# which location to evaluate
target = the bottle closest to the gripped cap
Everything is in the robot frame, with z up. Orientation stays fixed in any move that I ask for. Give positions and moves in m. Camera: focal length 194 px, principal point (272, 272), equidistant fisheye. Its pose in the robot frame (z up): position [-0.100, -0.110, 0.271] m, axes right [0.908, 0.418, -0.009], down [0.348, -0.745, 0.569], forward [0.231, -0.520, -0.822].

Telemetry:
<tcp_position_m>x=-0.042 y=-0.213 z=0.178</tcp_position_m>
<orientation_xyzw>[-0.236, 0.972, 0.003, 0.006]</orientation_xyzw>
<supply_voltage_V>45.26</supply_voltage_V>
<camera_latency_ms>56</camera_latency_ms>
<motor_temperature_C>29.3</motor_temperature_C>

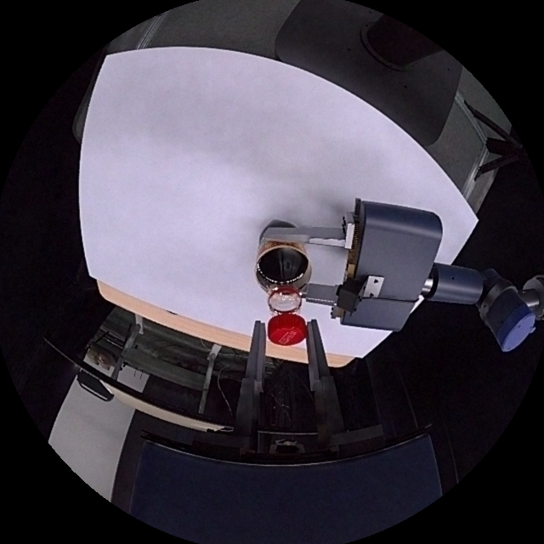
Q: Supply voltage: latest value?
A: 45.26 V

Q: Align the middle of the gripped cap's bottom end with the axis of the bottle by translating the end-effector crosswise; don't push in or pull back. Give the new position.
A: x=-0.041 y=-0.215 z=0.178

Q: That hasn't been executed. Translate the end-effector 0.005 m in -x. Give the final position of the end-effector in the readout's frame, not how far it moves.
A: x=-0.047 y=-0.213 z=0.178
